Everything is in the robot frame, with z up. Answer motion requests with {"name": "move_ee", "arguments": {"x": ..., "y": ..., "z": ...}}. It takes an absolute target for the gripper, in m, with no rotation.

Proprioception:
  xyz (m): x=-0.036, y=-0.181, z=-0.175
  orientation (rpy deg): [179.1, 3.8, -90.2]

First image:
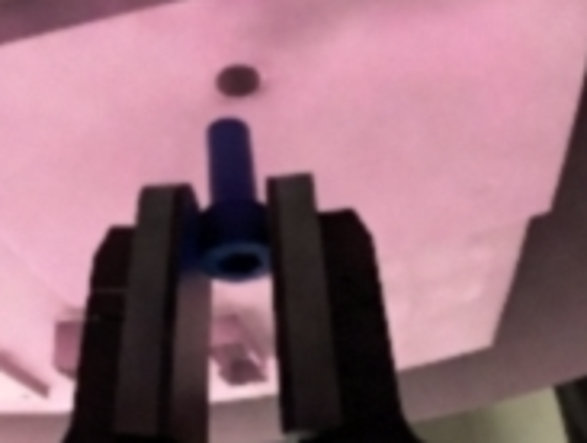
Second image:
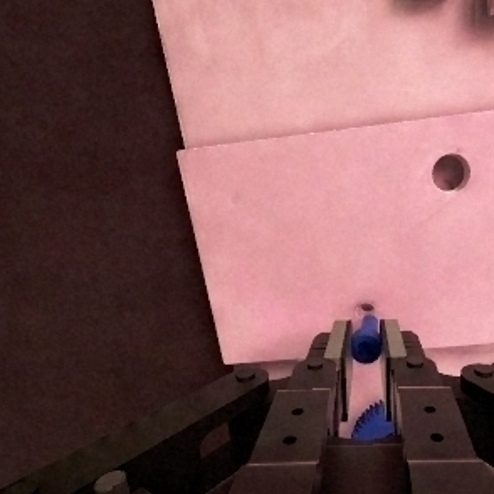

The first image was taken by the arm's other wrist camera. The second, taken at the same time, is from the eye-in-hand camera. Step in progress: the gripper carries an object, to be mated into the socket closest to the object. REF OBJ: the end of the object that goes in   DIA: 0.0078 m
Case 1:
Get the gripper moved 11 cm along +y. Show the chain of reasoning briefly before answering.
Now at x=-0.036, y=-0.181, z=-0.175
Move by x=0.000, y=0.110, z=0.000
x: -0.036 + 0.000 = -0.036
y: -0.181 + 0.110 = -0.071
z: -0.175 + 0.000 = -0.175
Answer: {"name": "move_ee", "arguments": {"x": -0.036, "y": -0.071, "z": -0.175}}
